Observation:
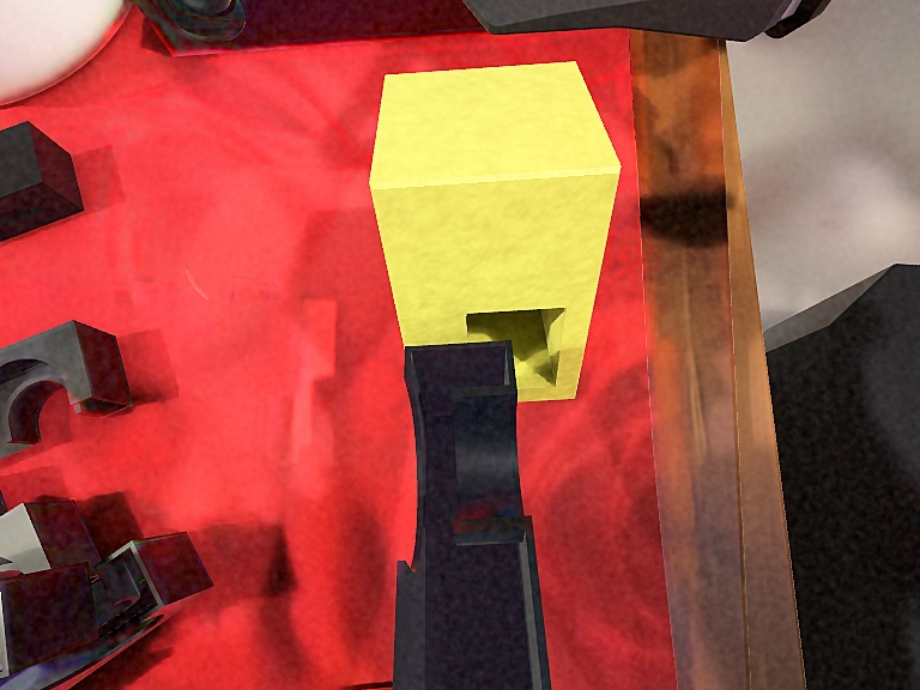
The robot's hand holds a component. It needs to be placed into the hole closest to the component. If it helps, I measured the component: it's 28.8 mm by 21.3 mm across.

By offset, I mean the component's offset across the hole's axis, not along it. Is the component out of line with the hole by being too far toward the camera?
Yes
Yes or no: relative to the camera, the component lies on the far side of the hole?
No
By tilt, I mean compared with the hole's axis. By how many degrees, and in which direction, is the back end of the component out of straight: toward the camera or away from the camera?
4°, away from the camera
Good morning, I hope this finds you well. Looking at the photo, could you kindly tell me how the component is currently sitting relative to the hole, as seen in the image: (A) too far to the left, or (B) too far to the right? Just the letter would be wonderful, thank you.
A
